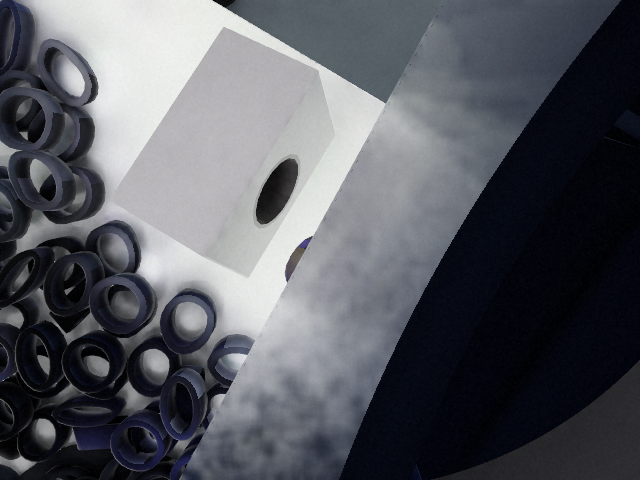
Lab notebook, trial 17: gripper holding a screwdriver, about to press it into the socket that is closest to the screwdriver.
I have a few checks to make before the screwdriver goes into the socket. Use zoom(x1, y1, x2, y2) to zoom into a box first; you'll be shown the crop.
zoom(160, 90, 380, 310)
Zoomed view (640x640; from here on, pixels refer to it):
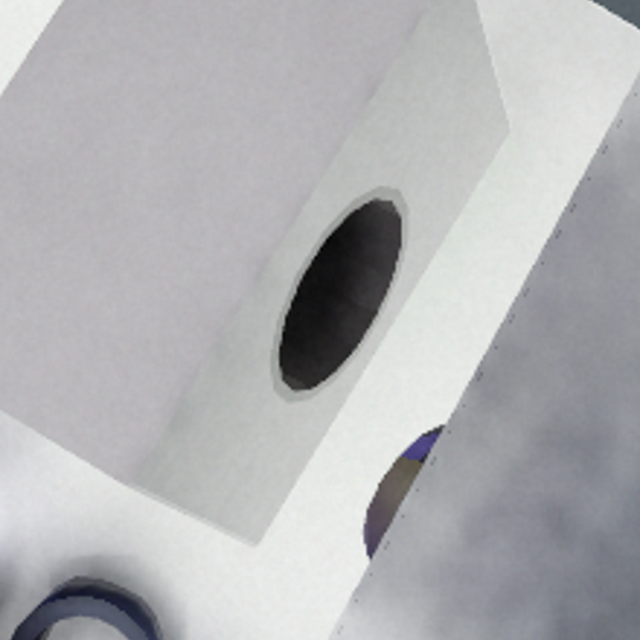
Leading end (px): (410, 489)
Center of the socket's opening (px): (342, 297)
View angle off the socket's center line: 69 deg
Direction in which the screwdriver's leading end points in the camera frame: [-0.80, -0.48, 0.35]
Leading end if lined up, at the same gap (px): (482, 373)
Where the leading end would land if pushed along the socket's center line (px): (270, 408)

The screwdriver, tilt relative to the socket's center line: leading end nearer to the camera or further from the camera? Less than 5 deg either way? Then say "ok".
Further

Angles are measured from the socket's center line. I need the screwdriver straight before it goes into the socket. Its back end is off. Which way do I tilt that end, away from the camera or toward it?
Away from the camera.

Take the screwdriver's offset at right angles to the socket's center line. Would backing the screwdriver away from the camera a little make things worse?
No

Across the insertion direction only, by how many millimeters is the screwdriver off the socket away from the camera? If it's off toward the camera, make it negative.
-3.2 mm

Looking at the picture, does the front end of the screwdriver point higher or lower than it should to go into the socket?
higher

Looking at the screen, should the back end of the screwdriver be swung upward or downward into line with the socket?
upward
